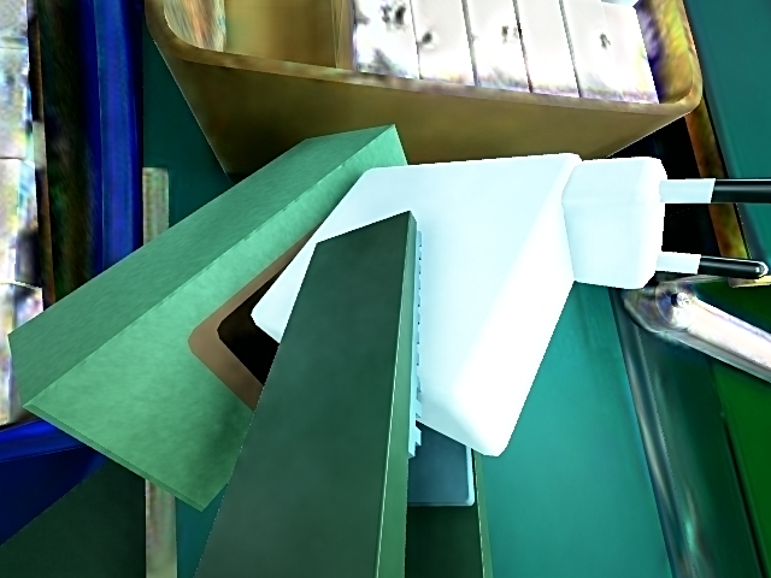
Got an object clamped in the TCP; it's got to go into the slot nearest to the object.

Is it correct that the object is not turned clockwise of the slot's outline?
Yes
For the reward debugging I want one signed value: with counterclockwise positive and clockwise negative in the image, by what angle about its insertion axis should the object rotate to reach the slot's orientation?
-10°
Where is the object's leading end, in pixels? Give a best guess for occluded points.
(335, 262)
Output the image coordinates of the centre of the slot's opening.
(323, 291)
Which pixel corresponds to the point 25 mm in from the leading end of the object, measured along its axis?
(396, 273)
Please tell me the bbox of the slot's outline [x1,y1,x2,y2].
[211, 195, 396, 398]
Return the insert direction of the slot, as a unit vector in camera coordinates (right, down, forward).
[-0.74, -0.17, 0.65]
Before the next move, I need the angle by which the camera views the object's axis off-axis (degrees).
40
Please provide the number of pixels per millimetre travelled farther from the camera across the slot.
2.5
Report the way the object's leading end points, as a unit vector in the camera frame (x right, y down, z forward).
[-0.74, -0.16, 0.66]
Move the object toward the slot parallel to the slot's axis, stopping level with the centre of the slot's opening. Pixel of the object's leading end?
(329, 261)
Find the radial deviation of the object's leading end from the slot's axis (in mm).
10
